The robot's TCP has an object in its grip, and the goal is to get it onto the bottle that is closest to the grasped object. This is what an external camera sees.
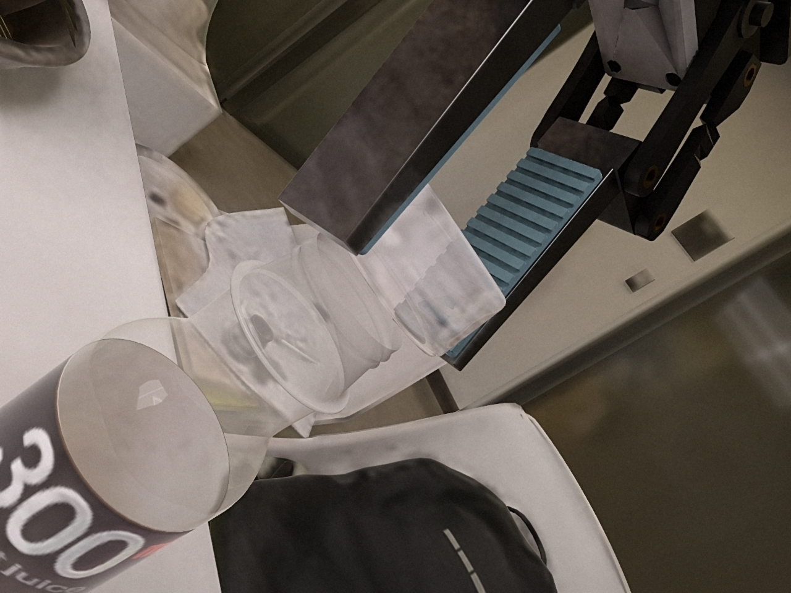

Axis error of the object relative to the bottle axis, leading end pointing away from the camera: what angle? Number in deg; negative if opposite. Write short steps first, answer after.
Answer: If it were straight, the object would be seen about 76° from end-on
It's seen about 82° from end-on
Its rear end leans 82 - 76 = 6° away from the camera, so its leading end points toward the camera
So: -6

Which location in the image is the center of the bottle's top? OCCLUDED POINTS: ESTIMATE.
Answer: (350, 297)

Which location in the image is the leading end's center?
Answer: (382, 280)

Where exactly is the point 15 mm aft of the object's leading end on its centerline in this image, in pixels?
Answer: (438, 242)

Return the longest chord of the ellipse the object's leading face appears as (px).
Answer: 192

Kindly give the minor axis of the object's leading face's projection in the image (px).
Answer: 26

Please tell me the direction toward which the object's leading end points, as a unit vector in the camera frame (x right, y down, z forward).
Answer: [-0.82, 0.56, 0.13]

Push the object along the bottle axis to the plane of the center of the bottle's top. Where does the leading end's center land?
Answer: (351, 301)
